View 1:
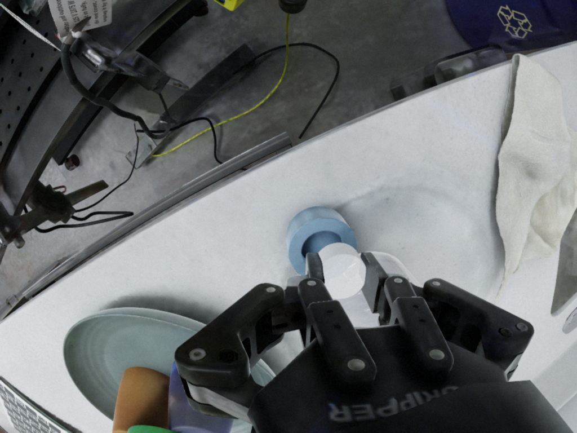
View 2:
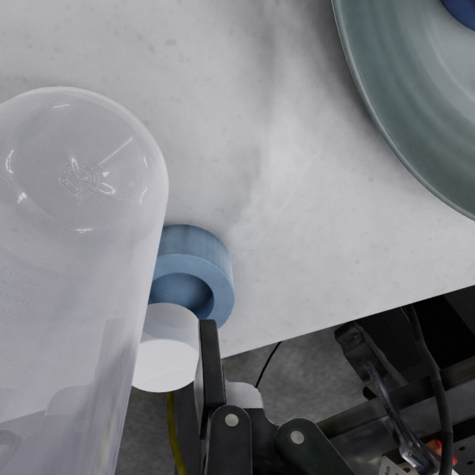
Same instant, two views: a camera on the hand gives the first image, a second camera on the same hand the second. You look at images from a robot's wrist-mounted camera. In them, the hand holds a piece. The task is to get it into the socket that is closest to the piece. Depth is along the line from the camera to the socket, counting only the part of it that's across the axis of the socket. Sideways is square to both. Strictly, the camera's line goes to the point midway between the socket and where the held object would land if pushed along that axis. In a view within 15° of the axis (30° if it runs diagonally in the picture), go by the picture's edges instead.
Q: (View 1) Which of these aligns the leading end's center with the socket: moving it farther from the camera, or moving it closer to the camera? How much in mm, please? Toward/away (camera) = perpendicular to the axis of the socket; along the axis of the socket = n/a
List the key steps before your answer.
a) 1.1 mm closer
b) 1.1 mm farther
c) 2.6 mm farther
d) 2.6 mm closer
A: View 1: leading end at (337,264), socket at (323,251)
View 2: leading end at (162,330), socket at (179,301)
Let g be the gap along the axis, d the offset away from view 1's camera, and s the offset to the right in view 1
s ≈ 4.6 mm
In view 1 it looks 11.2 mm out along the axis: 0.48 g + 0.88 d - 0.02 s = 11.2
In view 2 it looks 11.6 mm out along the axis: 0.63 g - 0.7 d + 0.33 s = 11.6
Solving: g = 18.8 mm, d = 2.6 mm
Final answer: d
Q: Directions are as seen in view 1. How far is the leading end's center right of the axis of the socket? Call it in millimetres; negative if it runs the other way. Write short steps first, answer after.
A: Leading end at (337,264), socket at (323,251)
Gap along the axis ≈ 18.9 mm
Pushed straight in, it lands at (331,251)
Its miss has a component of 6.8 px right
Scale that way ≈ 1.46 px/mm
Offset = 6.8 / 1.46 = 4.7 mm
Final answer: 4.7
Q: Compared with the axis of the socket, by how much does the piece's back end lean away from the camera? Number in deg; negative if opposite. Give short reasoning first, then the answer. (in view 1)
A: If it were straight, the piece would be seen about 32° from end-on
It's seen about 27° from end-on
Its back end leans 32 - 27 = 5° closer to the camera, so its leading end points farther from the camera
Final answer: -5
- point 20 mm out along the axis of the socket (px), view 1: (329,265)
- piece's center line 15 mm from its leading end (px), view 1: (341,275)
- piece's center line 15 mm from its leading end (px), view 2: (161,361)
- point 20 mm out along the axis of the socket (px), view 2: (176,334)
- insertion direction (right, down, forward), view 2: [-0.06, -0.50, 0.86]
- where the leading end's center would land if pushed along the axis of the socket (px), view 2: (166,300)
